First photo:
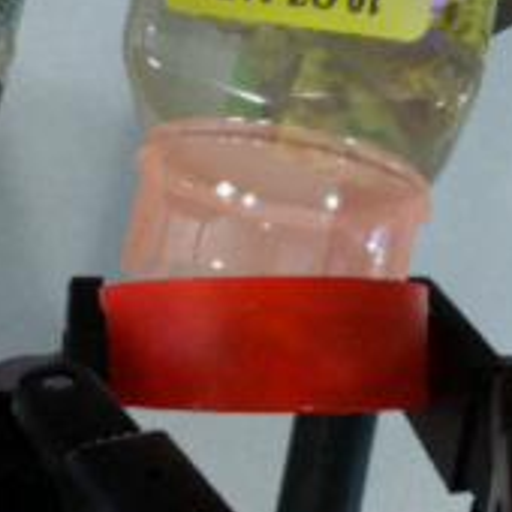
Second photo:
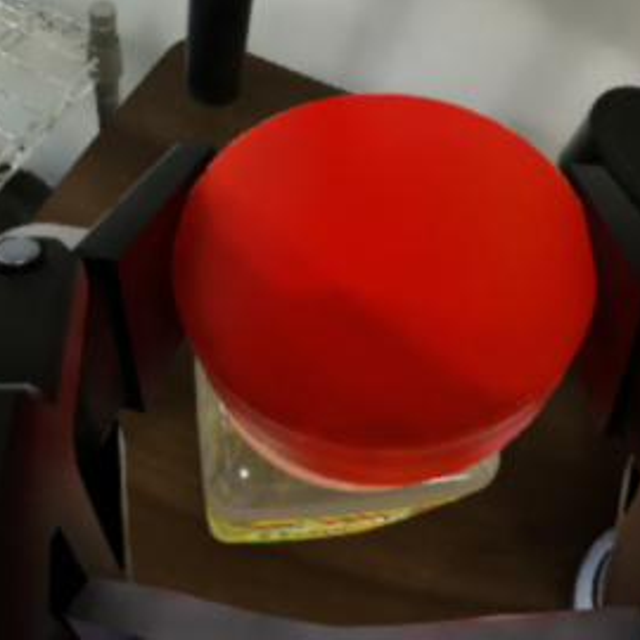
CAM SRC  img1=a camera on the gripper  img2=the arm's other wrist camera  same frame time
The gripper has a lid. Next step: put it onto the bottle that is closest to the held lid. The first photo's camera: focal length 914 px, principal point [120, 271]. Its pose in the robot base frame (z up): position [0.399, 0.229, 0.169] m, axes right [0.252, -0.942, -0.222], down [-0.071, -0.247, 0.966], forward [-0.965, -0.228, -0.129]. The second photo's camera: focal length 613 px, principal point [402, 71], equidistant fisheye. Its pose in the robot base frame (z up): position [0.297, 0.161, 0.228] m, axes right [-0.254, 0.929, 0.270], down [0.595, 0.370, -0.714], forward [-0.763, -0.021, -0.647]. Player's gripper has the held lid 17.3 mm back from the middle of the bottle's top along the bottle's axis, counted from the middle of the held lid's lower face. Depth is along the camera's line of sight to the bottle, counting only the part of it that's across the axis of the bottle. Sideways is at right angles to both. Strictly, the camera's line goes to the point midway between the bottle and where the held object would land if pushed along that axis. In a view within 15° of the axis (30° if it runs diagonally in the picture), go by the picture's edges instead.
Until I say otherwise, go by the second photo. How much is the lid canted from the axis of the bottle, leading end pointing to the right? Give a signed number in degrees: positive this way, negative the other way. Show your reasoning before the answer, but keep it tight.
Leading end at [382, 308]
20 mm back along its center line: [386, 232]
If it were straight, that would be at [421, 241]
The difference has a component of 34.5 px to the left
At about 8.05 px/mm, that's 34.5 / 8.05 = 4.3 mm
Its rear end leans asin(4.3 / 20) = 12° that way, so its leading end points to the right
Answer: 12
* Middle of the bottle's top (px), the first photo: [277, 193]
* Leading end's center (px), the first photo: [258, 289]
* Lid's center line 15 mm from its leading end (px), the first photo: [259, 376]
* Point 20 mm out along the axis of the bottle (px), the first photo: [254, 304]
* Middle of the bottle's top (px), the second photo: [358, 345]
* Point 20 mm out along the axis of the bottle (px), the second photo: [387, 296]
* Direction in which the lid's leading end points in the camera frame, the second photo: [-0.05, 0.77, 0.64]
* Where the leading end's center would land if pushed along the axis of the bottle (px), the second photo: [358, 348]
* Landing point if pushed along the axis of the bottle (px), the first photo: [278, 193]
